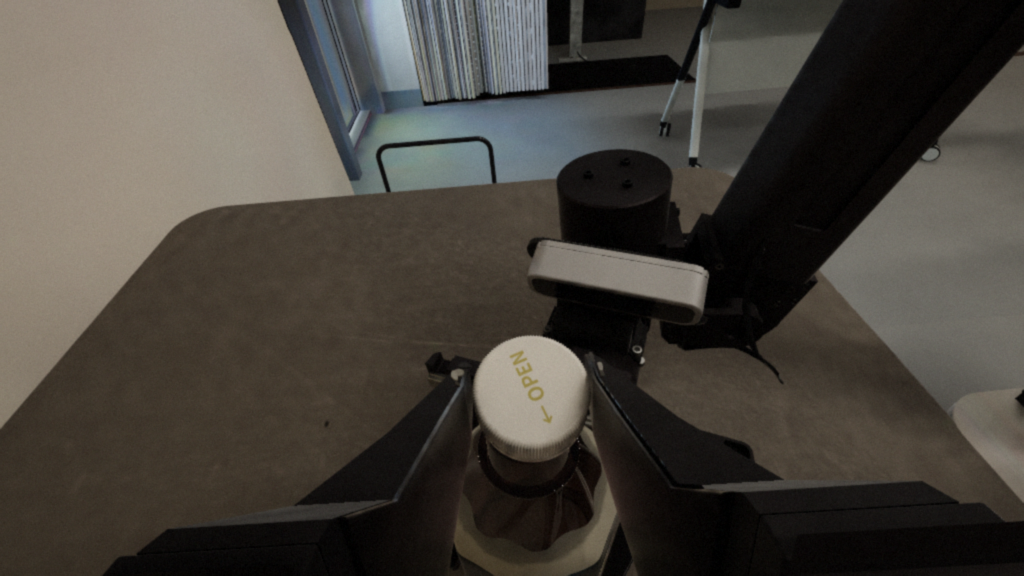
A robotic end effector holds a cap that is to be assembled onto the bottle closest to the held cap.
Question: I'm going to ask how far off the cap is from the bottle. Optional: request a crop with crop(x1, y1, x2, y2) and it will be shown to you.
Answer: crop(420, 340, 580, 500)
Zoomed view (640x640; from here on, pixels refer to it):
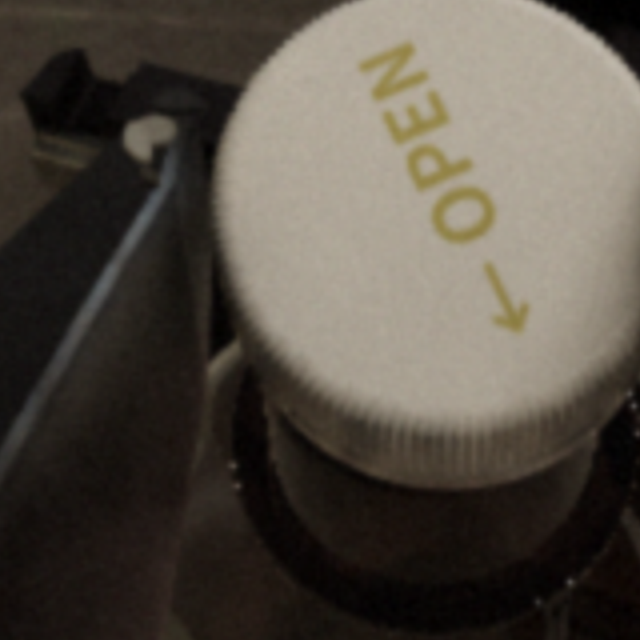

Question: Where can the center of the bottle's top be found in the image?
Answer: (426,330)

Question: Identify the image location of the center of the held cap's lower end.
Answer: (446,264)

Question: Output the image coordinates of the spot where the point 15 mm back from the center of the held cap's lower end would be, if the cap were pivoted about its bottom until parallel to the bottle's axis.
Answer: (440,135)

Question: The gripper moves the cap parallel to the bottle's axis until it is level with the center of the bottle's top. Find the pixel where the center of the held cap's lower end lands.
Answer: (448,306)

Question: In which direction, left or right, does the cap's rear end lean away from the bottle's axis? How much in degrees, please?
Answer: 0°

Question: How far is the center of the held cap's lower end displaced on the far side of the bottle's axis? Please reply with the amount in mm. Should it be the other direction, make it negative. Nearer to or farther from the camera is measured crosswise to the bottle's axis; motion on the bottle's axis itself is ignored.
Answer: 2

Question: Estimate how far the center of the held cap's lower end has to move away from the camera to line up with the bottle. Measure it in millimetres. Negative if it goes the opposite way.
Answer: -2

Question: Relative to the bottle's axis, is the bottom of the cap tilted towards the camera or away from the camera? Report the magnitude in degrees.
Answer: away, 14°

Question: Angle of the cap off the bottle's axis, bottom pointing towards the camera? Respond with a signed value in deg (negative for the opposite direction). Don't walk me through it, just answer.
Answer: -14
